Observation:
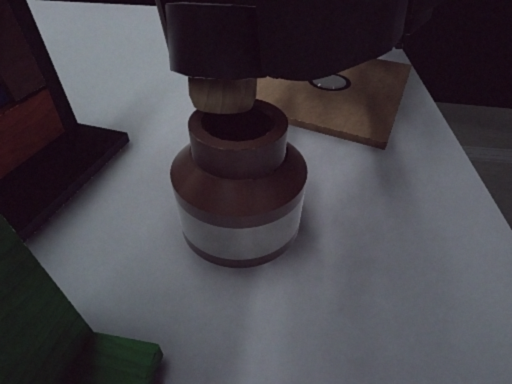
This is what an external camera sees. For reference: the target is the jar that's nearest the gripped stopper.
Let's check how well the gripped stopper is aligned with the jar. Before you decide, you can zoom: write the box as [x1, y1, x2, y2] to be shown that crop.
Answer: [140, 0, 350, 210]
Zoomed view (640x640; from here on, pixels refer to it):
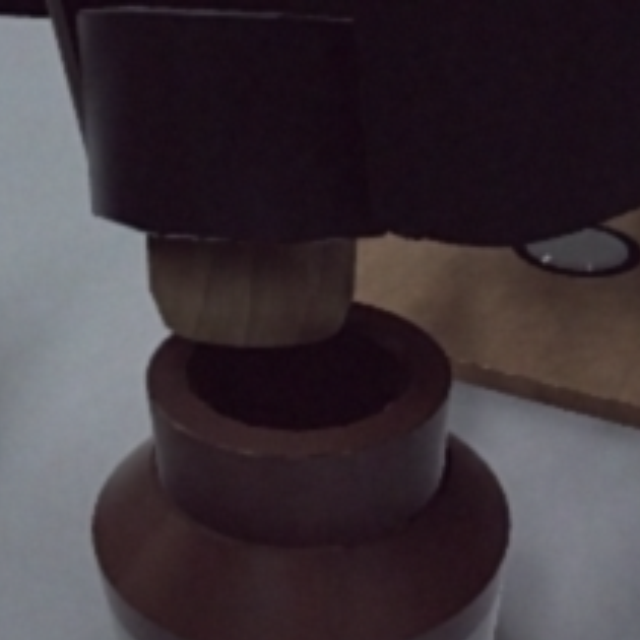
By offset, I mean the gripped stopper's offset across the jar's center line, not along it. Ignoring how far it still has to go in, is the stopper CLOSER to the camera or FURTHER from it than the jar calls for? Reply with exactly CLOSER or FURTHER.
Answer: FURTHER
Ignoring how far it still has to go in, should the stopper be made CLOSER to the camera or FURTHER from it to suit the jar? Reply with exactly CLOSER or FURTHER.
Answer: CLOSER
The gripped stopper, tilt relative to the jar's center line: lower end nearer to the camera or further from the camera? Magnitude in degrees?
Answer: 15.3° nearer
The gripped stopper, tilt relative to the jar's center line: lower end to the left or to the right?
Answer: left
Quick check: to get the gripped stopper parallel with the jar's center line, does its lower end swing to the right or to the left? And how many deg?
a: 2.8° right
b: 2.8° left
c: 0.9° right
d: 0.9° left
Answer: a
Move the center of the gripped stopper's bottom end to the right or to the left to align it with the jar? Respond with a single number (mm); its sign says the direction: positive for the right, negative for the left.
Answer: 5.0
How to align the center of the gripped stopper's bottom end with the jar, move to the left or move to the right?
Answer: right
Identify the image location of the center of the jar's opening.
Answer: [299, 366]
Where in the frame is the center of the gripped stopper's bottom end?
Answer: [252, 325]
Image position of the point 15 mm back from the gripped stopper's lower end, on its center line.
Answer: [252, 178]
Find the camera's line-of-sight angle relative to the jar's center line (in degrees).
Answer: 59.3
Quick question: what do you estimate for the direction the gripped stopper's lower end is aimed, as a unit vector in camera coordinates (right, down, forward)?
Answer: [-0.05, 0.88, 0.47]
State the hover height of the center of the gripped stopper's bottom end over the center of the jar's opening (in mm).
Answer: 4.1
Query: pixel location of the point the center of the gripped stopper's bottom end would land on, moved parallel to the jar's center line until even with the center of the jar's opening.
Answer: [254, 358]
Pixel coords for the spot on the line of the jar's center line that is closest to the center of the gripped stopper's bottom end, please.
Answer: [299, 333]
